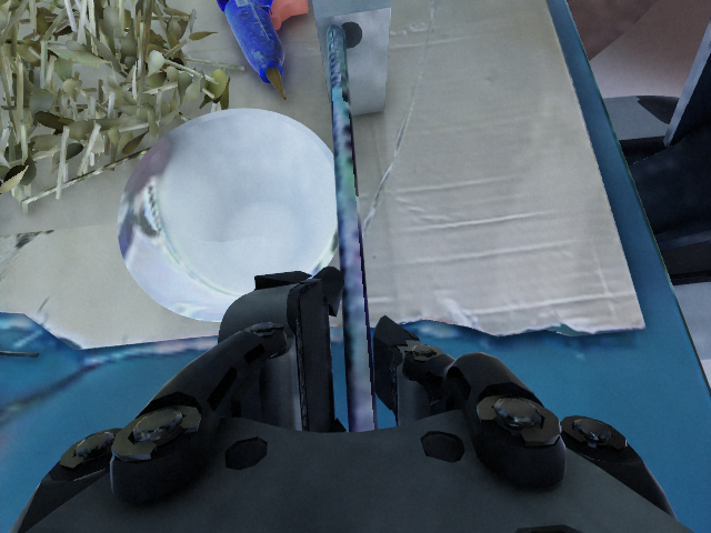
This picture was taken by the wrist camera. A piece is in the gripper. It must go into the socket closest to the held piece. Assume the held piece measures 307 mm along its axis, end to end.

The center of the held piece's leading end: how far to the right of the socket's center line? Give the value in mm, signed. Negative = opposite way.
-7
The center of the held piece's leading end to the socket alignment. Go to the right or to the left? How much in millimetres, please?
right, 7 mm
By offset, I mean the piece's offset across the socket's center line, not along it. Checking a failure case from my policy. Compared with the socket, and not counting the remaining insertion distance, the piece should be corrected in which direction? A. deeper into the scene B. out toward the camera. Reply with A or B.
A
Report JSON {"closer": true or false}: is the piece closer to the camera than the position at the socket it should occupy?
{"closer": true}
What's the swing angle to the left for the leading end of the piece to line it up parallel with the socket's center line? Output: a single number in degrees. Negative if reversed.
+3
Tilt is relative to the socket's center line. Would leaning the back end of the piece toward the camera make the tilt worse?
Yes
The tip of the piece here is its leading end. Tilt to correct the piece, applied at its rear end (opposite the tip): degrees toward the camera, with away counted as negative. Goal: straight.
-3°
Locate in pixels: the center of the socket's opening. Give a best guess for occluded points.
(349, 35)
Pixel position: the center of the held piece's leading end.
(335, 34)
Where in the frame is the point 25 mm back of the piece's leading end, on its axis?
(338, 68)
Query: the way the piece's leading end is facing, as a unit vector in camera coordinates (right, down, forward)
[-0.07, -0.96, 0.28]
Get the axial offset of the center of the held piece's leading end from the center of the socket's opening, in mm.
1 mm
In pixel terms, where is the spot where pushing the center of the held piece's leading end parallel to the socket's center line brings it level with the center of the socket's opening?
(335, 32)
